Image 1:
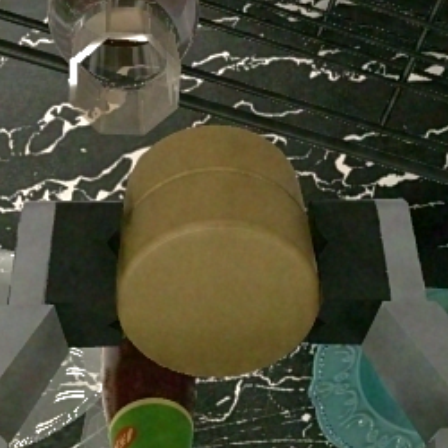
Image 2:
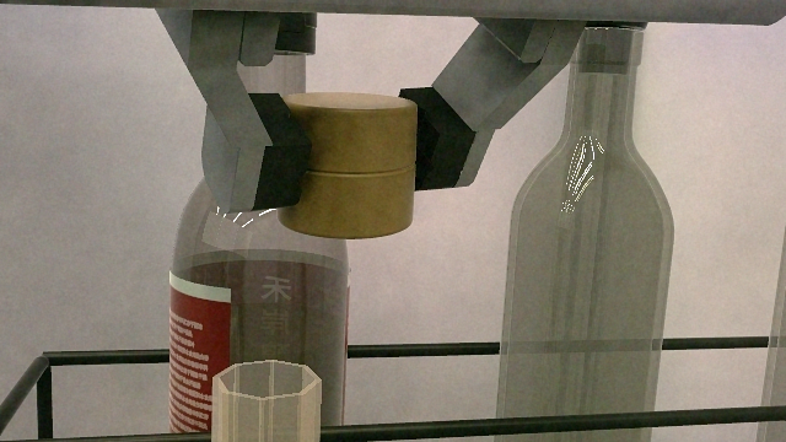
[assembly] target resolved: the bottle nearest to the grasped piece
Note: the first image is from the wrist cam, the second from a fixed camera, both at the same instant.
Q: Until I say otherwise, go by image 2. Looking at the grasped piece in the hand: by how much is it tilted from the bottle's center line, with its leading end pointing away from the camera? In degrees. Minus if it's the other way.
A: 7
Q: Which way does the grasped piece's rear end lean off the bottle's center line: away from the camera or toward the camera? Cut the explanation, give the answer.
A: Toward
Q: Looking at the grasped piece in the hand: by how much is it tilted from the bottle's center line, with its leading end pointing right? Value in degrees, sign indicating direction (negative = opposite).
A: 1
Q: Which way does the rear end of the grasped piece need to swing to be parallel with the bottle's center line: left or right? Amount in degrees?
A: 1° right
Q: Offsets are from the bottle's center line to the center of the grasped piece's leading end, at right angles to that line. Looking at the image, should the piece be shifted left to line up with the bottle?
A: Yes
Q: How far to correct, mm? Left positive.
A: 16 mm
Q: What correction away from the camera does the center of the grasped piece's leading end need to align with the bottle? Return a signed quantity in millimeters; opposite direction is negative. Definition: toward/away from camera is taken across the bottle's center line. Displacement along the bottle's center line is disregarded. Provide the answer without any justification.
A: 0
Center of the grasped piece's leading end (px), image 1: (212, 198)
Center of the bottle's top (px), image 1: (124, 85)
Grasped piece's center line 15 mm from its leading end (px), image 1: (216, 255)
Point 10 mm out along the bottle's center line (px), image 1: (125, 103)
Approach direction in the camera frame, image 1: [-0.12, -0.37, 0.92]
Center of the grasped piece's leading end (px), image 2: (345, 219)
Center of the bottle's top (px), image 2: (267, 378)
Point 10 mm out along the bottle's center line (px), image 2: (268, 335)
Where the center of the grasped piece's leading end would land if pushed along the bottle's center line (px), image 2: (338, 379)
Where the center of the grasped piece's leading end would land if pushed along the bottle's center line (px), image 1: (194, 112)
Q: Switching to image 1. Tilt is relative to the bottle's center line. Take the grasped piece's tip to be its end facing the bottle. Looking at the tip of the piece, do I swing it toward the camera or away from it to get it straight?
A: Away
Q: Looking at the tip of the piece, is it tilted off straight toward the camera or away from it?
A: Toward
